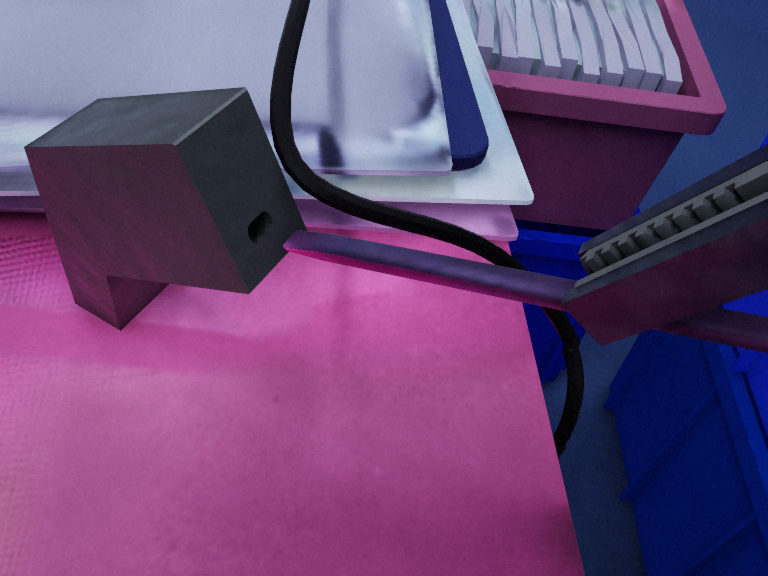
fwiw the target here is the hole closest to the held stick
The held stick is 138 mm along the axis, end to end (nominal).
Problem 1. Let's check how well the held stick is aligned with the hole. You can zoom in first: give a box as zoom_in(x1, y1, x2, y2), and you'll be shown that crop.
zoom_in(180, 90, 400, 310)
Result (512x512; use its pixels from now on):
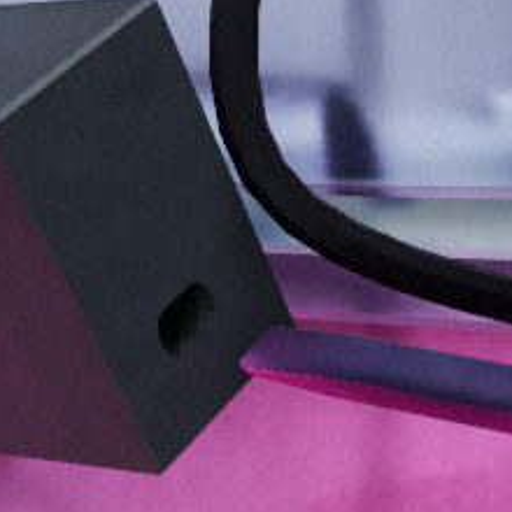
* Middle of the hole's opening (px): (187, 320)
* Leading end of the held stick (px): (253, 347)
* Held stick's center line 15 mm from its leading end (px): (380, 372)
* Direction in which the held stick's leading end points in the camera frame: [-0.90, -0.19, 0.39]
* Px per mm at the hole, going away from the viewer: 6.9
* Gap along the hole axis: 2.0 mm
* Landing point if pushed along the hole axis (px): (239, 346)

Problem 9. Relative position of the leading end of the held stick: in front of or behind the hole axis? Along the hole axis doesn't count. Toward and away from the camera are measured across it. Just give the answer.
Behind

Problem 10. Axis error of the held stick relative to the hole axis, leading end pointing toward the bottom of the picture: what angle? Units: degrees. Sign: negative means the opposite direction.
-6

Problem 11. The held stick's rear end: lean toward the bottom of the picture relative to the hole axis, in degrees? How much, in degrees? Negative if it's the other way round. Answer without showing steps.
6

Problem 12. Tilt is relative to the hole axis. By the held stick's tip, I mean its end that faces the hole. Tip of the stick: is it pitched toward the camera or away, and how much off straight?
Toward, 10°

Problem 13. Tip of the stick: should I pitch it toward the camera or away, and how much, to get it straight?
Away, 10°
